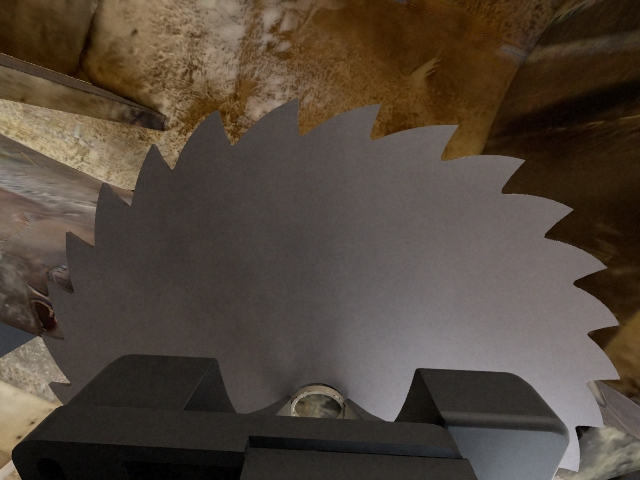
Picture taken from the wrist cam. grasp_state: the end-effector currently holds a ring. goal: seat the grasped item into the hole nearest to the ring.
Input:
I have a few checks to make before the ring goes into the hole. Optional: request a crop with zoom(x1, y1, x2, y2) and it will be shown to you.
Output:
zoom(270, 330, 390, 450)
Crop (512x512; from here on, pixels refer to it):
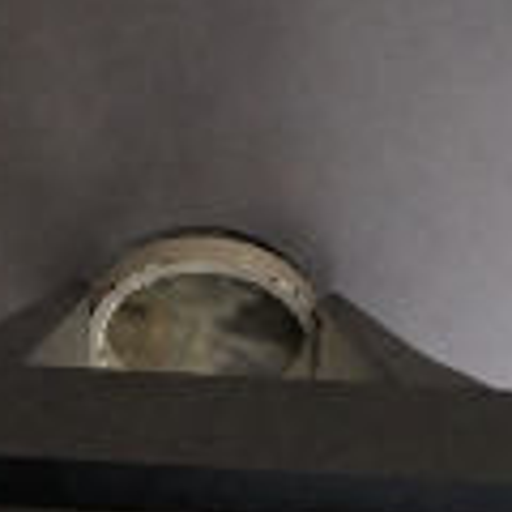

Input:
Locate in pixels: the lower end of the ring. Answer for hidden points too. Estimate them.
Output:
(205, 326)

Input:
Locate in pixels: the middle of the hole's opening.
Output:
(203, 322)

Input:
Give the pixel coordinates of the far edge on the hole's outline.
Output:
(197, 413)

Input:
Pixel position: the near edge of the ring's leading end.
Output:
(210, 235)

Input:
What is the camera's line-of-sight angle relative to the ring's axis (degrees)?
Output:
51 degrees

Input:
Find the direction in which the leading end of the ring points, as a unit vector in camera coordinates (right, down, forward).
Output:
[0.04, -0.33, 0.94]

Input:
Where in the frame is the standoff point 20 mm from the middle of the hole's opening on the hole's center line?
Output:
(194, 476)

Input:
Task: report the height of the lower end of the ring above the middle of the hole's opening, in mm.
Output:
2.3 mm

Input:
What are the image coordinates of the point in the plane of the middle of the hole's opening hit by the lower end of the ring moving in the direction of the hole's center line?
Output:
(206, 311)

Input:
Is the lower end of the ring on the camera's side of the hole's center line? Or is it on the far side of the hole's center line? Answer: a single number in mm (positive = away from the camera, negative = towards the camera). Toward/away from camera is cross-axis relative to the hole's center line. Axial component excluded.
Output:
-1.8

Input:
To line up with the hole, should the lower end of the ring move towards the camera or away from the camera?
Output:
Away

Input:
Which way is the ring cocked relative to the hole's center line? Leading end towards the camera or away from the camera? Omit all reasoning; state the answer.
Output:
Towards

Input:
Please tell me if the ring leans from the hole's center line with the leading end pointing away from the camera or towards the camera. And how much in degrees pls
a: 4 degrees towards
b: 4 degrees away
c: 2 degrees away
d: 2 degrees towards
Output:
a

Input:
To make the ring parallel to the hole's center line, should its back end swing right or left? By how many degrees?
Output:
0 degrees
